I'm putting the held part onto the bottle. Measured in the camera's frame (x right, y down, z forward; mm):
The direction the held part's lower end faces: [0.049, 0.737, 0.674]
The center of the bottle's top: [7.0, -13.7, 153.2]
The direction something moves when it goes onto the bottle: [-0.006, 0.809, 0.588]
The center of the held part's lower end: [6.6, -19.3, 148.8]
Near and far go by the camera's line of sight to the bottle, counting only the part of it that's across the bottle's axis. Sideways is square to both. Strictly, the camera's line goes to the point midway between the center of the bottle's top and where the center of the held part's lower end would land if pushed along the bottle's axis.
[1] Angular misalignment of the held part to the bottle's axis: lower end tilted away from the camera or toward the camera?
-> Away

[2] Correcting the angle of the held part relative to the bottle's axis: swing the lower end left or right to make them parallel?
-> Left

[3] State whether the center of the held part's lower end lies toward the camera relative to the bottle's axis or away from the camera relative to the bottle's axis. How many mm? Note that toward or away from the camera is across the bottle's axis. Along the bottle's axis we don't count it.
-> Toward, 0.2 mm

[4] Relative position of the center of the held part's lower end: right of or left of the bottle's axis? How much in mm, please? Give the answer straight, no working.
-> Left, 0.4 mm
